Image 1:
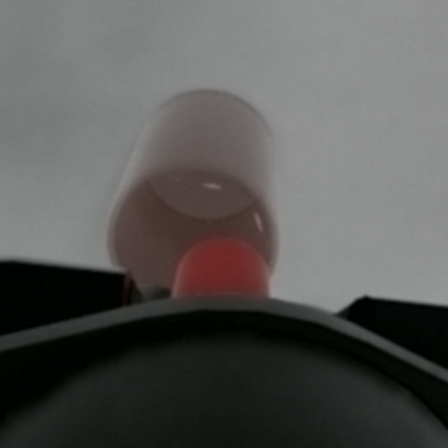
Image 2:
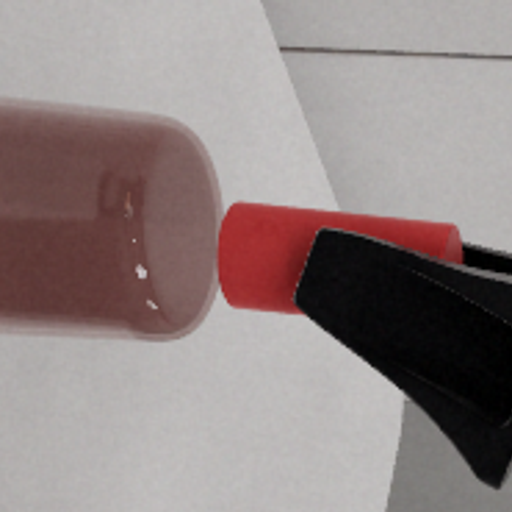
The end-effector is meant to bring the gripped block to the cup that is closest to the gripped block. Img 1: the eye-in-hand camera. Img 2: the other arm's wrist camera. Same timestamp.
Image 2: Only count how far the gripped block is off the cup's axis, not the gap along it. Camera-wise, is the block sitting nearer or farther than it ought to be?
nearer

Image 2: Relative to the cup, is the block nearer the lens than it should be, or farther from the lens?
Nearer

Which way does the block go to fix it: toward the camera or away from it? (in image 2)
Away from the camera, 10.4 mm.

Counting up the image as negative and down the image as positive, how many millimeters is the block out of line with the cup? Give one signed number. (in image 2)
+4.8 mm
